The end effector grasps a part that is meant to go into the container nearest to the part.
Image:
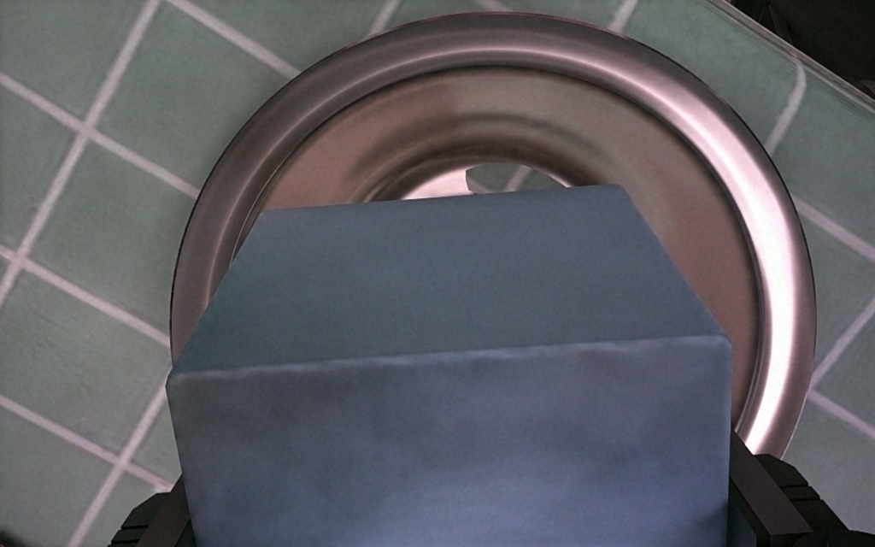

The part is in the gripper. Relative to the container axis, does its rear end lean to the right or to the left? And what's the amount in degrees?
1 deg left
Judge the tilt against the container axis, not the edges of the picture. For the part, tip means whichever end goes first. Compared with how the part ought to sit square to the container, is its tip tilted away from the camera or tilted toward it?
Toward it
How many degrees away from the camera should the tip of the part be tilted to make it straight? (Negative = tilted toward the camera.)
5°
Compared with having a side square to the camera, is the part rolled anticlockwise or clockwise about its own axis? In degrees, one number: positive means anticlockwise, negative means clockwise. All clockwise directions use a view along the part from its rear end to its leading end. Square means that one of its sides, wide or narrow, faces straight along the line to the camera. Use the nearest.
1
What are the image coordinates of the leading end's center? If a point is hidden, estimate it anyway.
(455, 368)
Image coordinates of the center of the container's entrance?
(494, 348)
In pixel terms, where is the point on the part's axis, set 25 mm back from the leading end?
(459, 432)
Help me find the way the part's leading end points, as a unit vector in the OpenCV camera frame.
[-0.01, -0.35, 0.94]
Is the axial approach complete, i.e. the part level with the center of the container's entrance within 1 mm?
no
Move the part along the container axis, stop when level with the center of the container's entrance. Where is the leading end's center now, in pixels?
(453, 348)
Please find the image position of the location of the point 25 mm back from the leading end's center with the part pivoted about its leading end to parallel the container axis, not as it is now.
(459, 421)
